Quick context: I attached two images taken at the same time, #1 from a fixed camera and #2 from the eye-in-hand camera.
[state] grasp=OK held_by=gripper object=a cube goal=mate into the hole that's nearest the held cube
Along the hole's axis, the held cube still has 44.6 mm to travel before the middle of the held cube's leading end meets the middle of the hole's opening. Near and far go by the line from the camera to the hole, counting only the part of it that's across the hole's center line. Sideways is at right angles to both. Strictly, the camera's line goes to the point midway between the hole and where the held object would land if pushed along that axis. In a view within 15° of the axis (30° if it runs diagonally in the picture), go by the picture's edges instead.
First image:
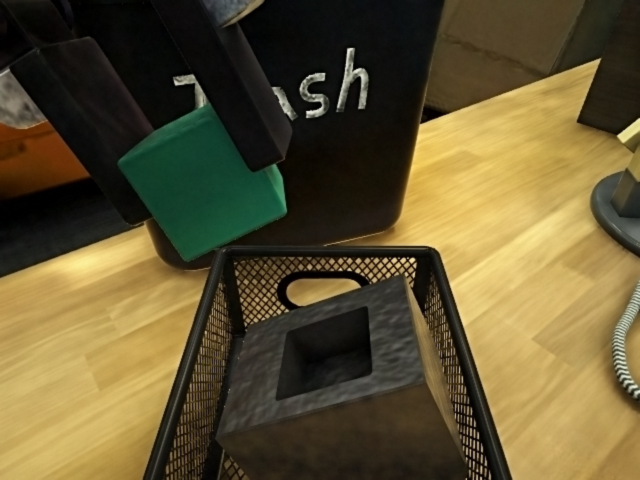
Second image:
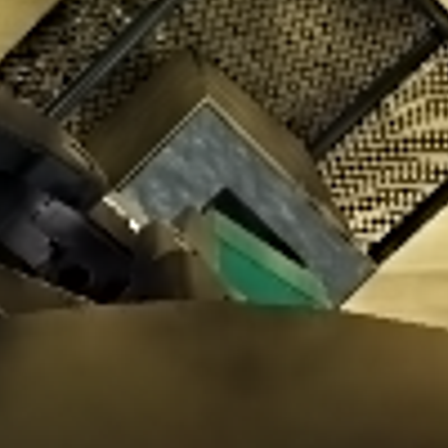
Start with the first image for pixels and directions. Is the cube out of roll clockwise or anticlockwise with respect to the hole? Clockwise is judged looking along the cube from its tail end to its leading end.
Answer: anticlockwise
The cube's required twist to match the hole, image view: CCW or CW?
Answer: CW
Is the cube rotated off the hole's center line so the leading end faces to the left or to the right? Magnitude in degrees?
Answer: 0°
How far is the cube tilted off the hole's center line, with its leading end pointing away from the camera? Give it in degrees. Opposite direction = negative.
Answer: 0
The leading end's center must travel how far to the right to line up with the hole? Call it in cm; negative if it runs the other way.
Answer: 0.12
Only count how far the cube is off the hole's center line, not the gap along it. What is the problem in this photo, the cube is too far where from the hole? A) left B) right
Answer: A
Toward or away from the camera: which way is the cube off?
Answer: Away from the camera
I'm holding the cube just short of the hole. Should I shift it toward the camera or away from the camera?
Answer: I should shift it toward the camera.
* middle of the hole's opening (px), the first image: (324, 350)
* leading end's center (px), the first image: (239, 217)
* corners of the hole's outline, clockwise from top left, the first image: (286, 331), (368, 305), (372, 374), (274, 401)
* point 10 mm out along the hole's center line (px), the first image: (309, 324)
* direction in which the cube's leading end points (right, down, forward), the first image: [0.42, 0.80, 0.44]
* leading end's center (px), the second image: (228, 297)
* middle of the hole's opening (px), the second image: (226, 266)
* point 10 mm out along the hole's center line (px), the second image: (226, 276)
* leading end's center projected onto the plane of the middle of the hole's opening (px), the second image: (227, 250)
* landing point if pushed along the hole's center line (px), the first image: (316, 345)
